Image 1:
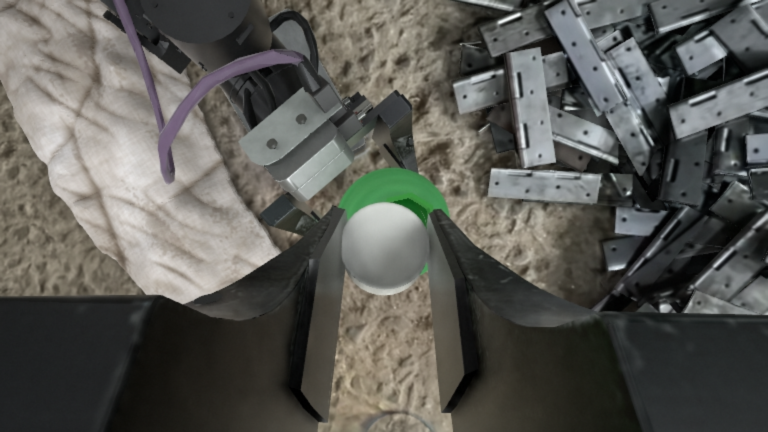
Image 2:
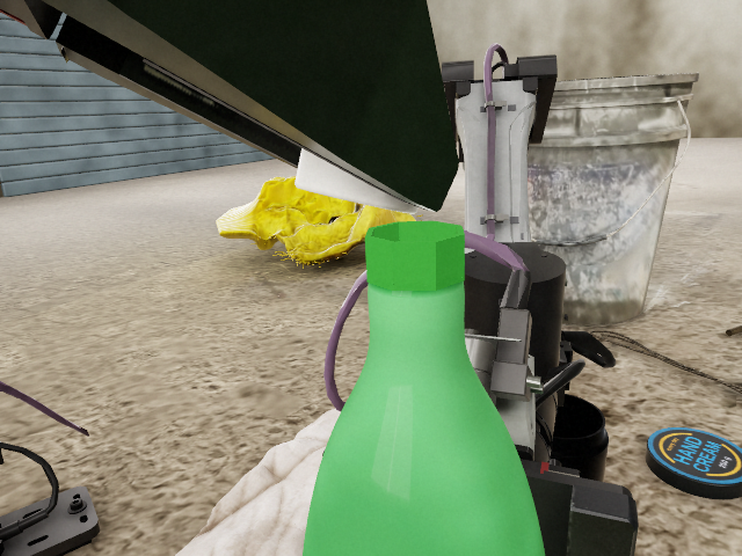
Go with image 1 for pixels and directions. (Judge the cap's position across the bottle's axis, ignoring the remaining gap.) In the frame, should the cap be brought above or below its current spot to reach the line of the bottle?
Above
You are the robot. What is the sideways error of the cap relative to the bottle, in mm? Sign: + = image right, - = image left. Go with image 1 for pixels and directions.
-8.8 mm
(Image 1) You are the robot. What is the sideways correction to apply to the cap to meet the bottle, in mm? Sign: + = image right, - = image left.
+8.8 mm
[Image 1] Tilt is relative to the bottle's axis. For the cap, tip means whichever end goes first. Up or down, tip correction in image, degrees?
Up 17°
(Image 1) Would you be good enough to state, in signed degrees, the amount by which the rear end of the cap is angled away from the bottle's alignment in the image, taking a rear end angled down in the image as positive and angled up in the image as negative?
-17°
